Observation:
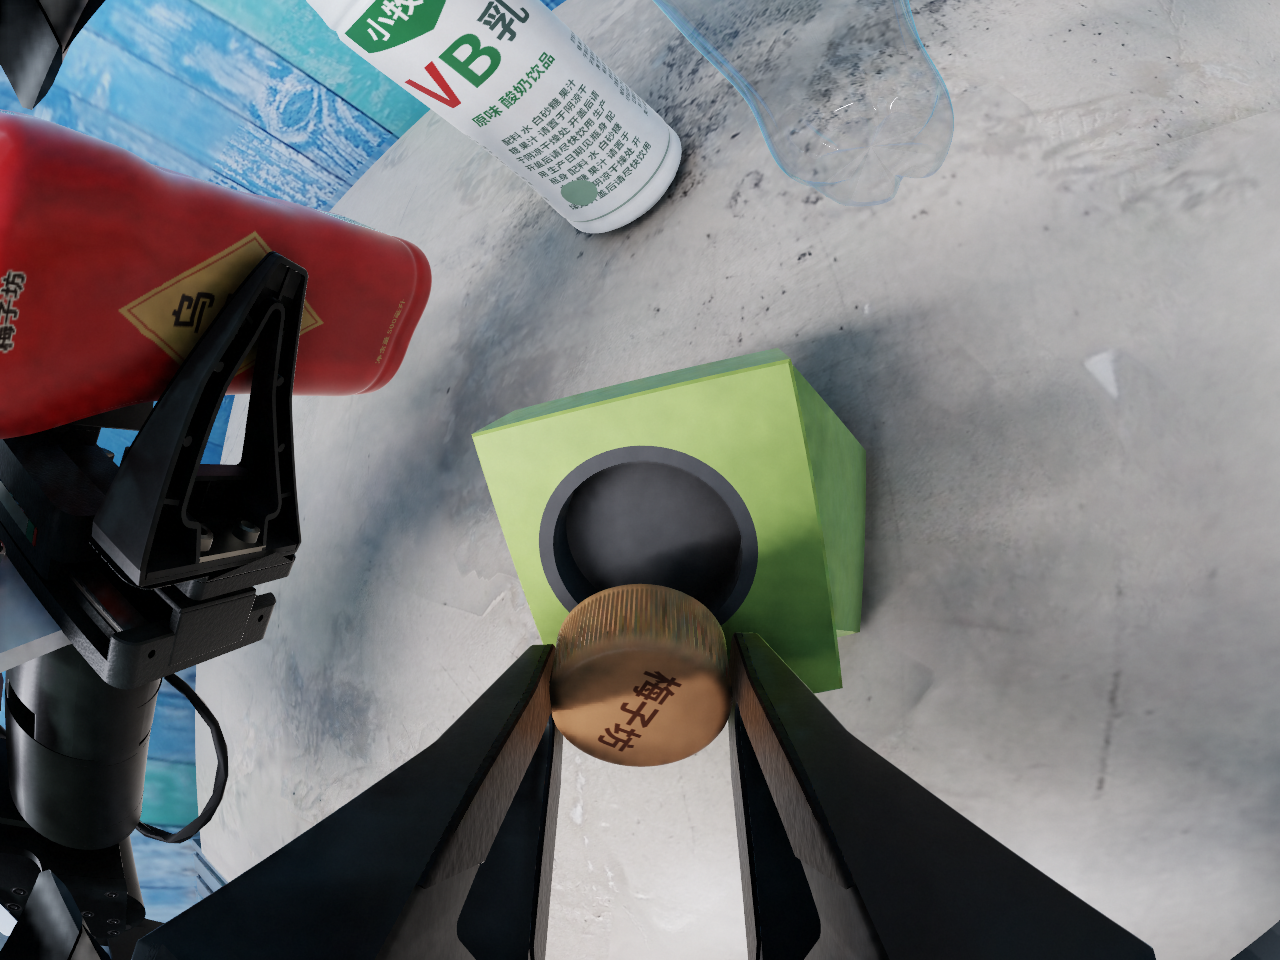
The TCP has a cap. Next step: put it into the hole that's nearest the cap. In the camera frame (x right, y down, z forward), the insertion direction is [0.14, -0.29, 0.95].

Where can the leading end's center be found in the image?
[641, 653]

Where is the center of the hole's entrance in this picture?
[646, 554]

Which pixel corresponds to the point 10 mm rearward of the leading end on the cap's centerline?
[640, 691]

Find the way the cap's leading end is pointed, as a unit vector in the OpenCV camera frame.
[0.02, -0.39, 0.92]

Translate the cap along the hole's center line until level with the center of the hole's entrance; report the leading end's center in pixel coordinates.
[644, 640]

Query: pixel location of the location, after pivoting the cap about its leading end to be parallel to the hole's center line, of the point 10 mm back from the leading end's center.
[632, 686]

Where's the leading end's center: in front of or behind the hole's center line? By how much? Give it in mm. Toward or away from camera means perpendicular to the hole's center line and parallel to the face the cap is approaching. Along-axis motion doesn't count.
behind, 17 mm

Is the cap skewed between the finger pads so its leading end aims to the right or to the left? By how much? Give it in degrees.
right, 0.3 degrees

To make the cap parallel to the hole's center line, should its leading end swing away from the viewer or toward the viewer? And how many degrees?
away, 4.5 degrees

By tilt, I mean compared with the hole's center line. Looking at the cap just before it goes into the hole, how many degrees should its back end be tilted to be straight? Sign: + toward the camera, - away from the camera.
+4.5°

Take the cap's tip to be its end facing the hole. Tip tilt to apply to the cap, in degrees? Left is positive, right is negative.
-8.1°

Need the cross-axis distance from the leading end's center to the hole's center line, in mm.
17 mm

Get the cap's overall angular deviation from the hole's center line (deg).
9.2 degrees
